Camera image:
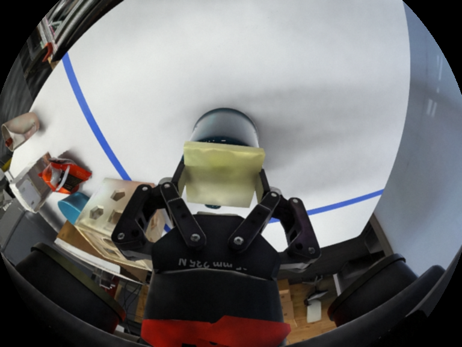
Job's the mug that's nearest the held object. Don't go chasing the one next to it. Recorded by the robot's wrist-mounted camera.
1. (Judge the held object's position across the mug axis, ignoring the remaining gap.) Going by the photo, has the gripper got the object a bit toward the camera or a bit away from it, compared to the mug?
A bit toward the camera, 4.4 mm.
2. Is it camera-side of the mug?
Yes.
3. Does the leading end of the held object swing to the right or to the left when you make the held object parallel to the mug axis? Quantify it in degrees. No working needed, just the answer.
0°
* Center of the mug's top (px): (220, 176)
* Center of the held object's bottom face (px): (220, 175)
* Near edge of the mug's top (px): (224, 139)
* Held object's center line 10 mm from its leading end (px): (219, 181)
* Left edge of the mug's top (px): (179, 171)
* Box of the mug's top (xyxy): [180, 139, 261, 204]
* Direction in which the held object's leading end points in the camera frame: [0.02, -0.62, 0.78]
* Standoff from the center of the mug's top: 2.5 mm
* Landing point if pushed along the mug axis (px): (220, 173)
